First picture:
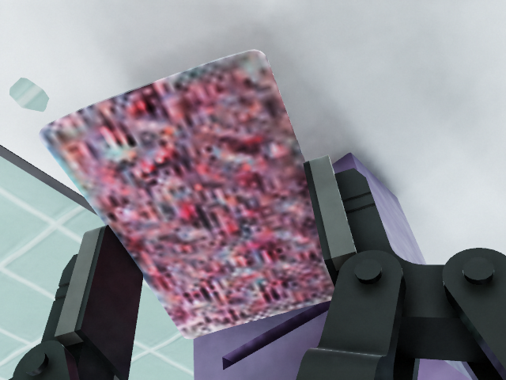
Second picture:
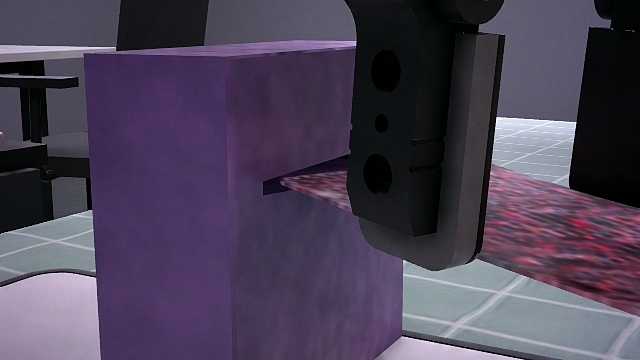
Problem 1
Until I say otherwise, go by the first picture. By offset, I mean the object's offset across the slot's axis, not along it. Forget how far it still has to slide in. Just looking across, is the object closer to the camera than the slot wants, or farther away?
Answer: closer
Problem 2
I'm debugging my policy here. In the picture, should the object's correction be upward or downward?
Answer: Upward
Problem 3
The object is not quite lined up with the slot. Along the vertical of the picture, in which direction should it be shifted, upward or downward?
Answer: Upward
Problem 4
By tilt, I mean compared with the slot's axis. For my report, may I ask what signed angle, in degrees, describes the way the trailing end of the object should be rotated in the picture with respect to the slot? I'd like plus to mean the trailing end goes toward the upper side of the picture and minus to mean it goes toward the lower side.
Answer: -20°
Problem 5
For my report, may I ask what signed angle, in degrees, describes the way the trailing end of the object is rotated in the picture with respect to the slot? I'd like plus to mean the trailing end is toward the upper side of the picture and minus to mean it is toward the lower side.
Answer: +20°
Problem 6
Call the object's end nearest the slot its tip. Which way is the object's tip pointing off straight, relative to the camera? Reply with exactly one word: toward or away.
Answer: away
